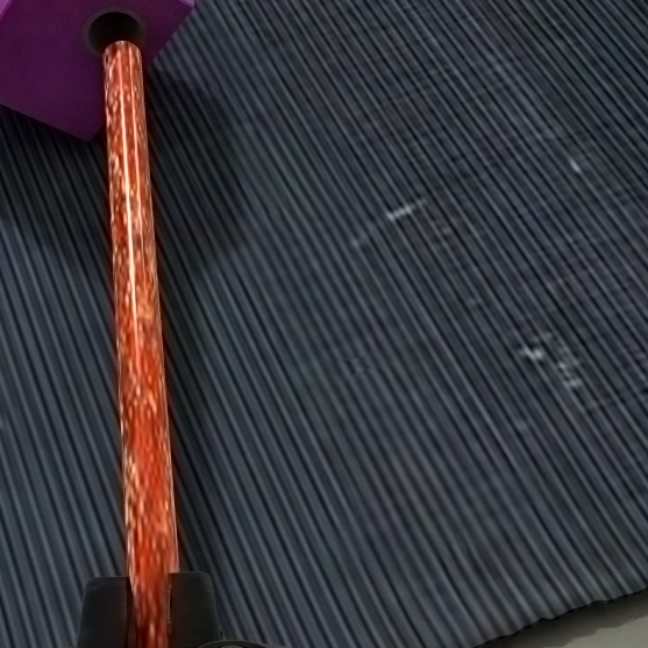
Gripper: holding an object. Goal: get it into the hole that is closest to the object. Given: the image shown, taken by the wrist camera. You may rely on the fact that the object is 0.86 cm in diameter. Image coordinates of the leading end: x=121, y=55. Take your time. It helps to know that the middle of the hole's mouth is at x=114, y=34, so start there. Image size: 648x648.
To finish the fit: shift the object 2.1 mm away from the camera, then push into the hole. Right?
Yes. It's already straight, so go ahead.
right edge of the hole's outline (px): x=141, y=32
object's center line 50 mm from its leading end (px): x=131, y=218
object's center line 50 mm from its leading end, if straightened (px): x=134, y=220
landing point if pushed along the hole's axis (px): x=119, y=26
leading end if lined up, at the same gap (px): x=117, y=63
